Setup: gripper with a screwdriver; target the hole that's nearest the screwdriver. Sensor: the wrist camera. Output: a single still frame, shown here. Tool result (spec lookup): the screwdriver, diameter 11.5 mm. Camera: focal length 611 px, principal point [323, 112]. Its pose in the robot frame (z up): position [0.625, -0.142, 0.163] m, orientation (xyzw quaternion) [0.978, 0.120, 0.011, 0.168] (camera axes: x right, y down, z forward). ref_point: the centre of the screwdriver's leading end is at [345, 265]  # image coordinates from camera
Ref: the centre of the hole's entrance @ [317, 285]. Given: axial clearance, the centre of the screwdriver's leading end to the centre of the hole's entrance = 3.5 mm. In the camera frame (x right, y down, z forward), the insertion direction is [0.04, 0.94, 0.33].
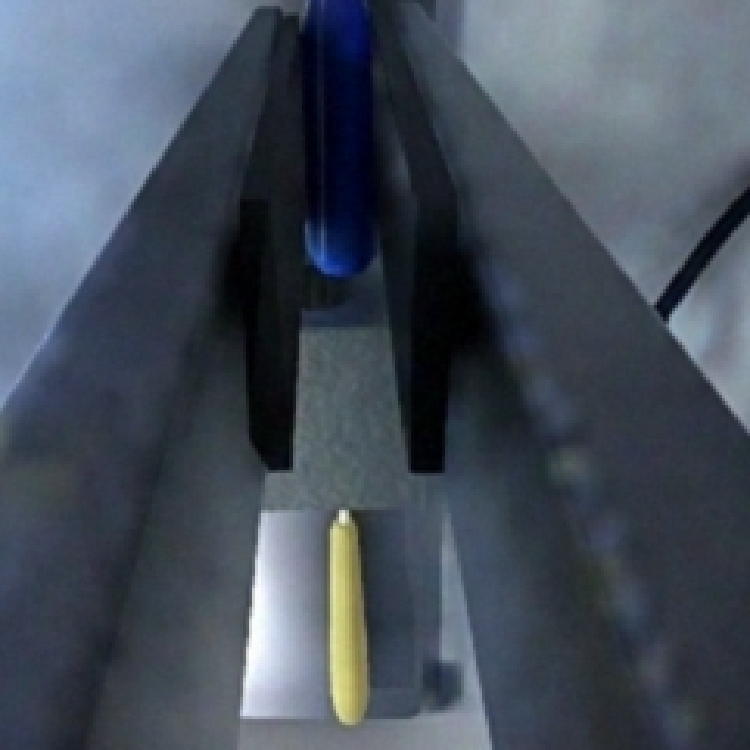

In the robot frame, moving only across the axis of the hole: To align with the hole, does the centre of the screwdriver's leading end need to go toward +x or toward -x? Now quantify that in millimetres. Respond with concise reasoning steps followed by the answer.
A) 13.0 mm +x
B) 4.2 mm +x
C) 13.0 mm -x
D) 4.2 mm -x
Move to the right ≈ -4.4 mm, along [0.96, 0.28, -0.03]
Move further from the camera ≈ 0.2 mm, along [-0.03, -0.01, -1.00]
x: -4.4 × 0.96 + 0.2 × -0.03 = -4.2 mm
Final answer: D
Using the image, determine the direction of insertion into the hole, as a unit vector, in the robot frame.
[0.28, -0.96, 0.00]
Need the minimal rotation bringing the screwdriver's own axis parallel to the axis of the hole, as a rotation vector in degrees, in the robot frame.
[10, 3, 0]
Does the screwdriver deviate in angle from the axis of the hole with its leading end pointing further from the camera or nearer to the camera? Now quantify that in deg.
10° nearer
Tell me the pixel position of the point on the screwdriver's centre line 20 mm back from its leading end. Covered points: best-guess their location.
[341, 138]
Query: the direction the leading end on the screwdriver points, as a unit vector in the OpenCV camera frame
[0.04, 0.99, 0.16]
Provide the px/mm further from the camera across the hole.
3.8
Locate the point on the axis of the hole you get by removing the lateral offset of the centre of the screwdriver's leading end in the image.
[316, 265]
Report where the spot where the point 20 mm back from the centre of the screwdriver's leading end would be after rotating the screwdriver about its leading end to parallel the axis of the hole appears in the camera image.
[341, 145]
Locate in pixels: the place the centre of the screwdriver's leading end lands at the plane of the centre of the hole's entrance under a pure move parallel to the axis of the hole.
[345, 284]
